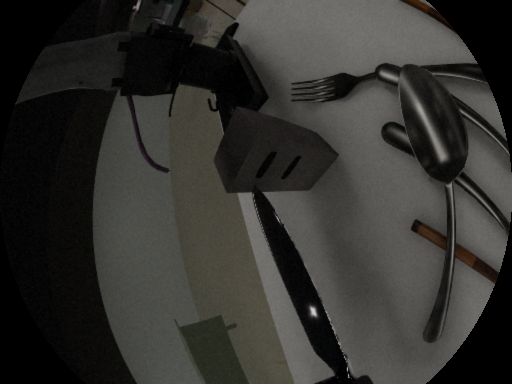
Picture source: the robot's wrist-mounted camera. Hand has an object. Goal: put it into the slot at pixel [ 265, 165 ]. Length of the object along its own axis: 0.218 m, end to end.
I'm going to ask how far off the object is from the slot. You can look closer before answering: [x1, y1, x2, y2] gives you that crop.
[210, 120, 370, 280]
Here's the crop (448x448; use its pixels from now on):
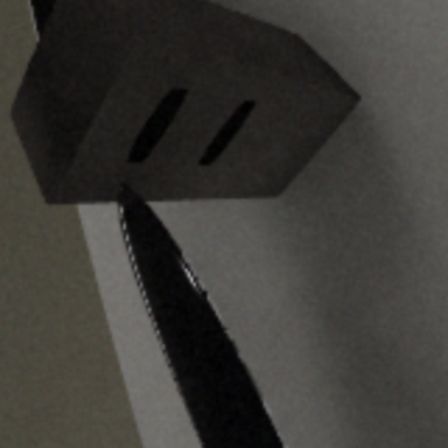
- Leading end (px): (121, 186)
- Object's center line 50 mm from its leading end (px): (223, 404)

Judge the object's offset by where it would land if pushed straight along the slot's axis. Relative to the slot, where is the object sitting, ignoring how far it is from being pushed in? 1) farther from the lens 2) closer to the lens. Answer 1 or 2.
1

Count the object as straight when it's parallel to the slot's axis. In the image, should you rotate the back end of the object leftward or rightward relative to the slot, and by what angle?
Rightward, 3°

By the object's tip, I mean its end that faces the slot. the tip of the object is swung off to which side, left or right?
right
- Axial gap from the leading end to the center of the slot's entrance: 5.2 mm
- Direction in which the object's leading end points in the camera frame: [-0.35, -0.74, 0.57]
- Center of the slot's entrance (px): (155, 127)
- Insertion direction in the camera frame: [-0.41, -0.75, 0.52]
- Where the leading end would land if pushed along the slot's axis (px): (111, 169)
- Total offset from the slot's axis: 13.6 mm
